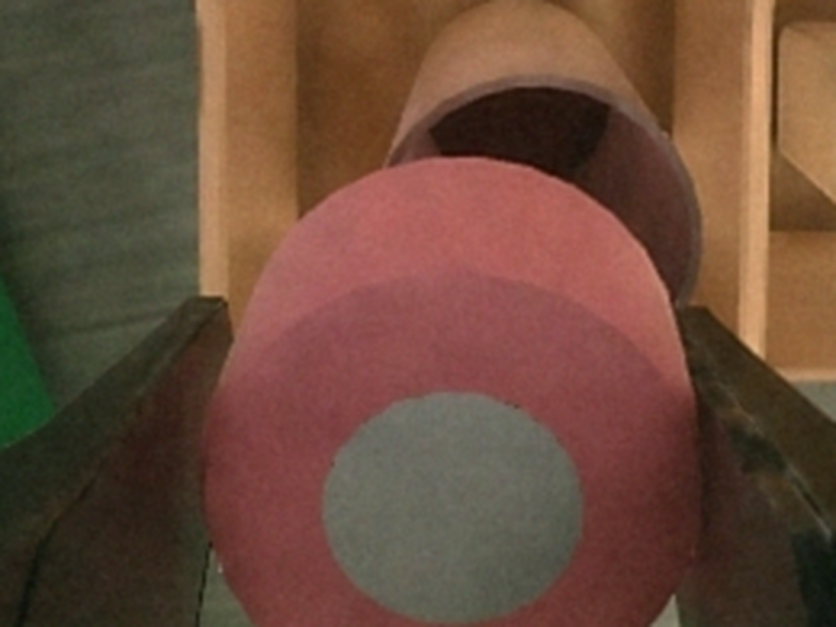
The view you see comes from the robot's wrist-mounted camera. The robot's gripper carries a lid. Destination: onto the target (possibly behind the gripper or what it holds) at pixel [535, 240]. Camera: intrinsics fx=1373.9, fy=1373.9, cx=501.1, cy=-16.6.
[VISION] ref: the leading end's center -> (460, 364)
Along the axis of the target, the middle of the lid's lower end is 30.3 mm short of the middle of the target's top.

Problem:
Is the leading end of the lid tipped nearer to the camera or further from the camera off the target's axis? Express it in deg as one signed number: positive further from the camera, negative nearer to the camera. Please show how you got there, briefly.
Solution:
If it were straight, the lid would be seen about 20° from end-on
It's seen about 28° from end-on
Its rear end leans 28 - 20 = 8° further from the camera, so its leading end points nearer to the camera
Final answer: -8
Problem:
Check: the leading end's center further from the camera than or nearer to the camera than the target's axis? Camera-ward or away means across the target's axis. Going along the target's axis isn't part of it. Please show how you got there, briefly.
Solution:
Leading end at (460, 364), target at (535, 240)
Gap along the axis ≈ 30.3 mm
Pushed straight on, it lands at (465, 278)
Its miss has a component of 36.0 px further from the camera
Scale that way ≈ 7.97 px/mm
Offset = 36.0 / 7.97 = 4.5 mm
Final answer: further
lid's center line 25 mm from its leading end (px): (453, 510)
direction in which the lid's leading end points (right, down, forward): [-0.01, -0.22, 0.98]
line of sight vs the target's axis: 15 degrees
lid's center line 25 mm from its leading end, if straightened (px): (454, 468)
